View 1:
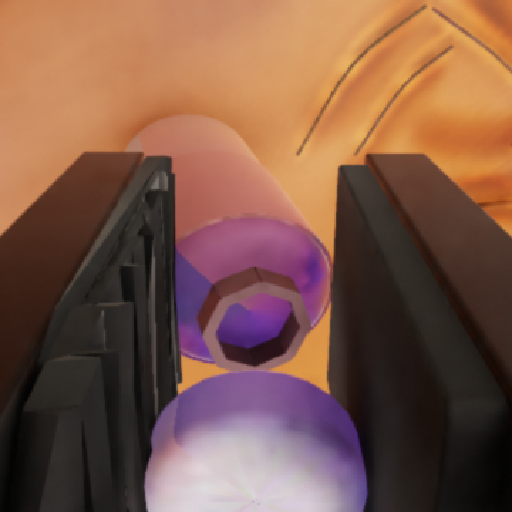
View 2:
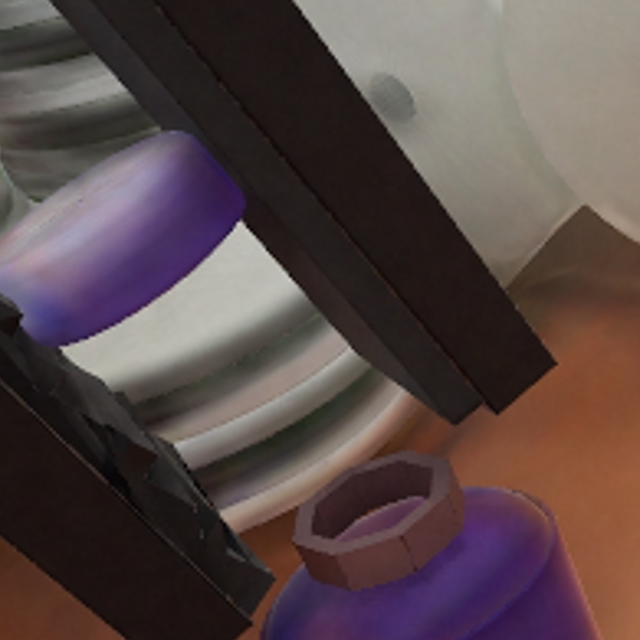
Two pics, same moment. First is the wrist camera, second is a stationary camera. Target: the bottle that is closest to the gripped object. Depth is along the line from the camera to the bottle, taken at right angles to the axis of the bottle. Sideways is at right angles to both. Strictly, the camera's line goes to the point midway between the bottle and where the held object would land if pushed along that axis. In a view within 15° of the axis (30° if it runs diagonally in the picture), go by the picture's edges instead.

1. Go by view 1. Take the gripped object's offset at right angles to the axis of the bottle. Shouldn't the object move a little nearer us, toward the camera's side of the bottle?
No

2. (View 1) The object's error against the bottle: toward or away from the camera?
Toward

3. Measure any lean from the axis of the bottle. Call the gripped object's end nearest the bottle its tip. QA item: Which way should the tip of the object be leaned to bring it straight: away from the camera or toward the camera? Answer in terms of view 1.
The tip should be leaned 9° toward the camera.

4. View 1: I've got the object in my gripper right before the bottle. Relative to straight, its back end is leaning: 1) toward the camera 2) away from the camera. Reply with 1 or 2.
1

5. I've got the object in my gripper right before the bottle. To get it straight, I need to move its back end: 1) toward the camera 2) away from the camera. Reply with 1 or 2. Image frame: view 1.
2

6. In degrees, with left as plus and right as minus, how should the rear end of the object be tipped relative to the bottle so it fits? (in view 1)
-11°

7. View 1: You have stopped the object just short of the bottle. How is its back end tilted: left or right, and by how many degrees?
Left, 11°

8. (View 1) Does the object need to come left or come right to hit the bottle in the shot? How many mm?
Right, 4.6 mm
